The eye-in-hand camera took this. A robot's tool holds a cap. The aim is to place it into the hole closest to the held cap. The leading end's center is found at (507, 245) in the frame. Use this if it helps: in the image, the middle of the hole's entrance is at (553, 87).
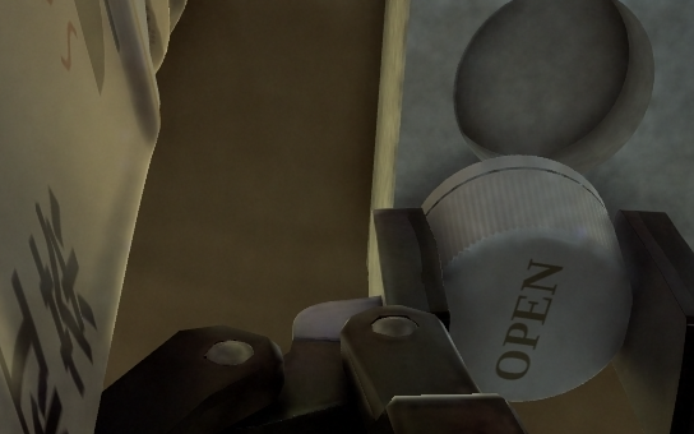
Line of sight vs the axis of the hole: 22°
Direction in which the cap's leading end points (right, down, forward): [0.04, -0.55, 0.84]
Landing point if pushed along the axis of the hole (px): (489, 212)
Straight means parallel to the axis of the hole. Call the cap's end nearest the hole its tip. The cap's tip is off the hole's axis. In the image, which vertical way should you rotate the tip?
Down
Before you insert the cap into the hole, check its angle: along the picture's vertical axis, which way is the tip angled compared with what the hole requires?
Up
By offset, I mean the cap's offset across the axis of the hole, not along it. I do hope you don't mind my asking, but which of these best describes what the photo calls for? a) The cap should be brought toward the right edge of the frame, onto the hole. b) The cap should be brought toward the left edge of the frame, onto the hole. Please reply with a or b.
a
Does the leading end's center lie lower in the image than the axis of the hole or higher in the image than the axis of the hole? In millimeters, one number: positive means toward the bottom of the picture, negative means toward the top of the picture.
21
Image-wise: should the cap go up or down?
Up
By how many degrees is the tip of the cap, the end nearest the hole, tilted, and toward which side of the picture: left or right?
4° to the right
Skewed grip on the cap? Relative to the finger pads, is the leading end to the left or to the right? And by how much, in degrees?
0°
